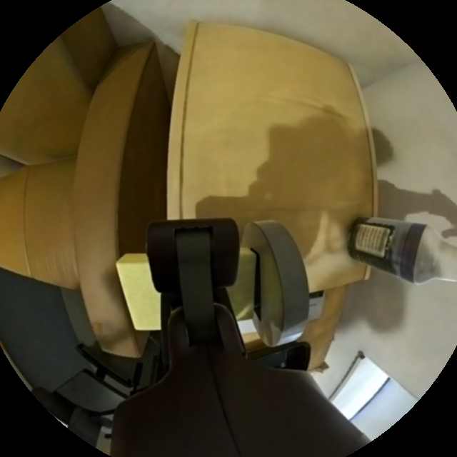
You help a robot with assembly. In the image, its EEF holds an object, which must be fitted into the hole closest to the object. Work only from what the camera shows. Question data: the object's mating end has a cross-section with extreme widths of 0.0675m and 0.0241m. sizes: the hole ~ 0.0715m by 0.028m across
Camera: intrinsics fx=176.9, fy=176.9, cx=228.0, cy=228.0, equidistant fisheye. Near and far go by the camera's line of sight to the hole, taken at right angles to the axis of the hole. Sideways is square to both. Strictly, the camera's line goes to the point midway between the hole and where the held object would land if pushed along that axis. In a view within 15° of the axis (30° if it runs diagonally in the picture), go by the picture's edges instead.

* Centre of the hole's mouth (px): [256, 285]
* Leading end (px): [251, 284]
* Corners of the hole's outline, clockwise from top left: [250, 246], [259, 254], [261, 323], [252, 308]
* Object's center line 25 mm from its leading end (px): [225, 287]
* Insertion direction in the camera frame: [0.98, -0.10, 0.15]
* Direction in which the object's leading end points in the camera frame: [0.97, -0.05, 0.25]
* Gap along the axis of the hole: 5 mm
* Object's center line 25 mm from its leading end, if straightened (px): [225, 288]
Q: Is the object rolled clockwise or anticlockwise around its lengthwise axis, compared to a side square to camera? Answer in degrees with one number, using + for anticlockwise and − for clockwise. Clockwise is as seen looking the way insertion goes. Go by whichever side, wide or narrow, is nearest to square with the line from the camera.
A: -29
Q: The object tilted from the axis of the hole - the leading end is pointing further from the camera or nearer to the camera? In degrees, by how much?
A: 7° further
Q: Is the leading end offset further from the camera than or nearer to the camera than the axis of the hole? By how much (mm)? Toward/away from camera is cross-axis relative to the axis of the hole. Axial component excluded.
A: Unclear from this view: somewhere between 9 mm nearer and 7 mm further. I'd look again from closer, or from another side.
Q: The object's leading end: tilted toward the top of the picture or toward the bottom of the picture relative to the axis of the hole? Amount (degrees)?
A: 1° down
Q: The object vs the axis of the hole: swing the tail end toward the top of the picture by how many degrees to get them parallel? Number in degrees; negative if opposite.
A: -1
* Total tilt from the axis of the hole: 7°
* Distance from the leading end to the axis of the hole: 4 mm
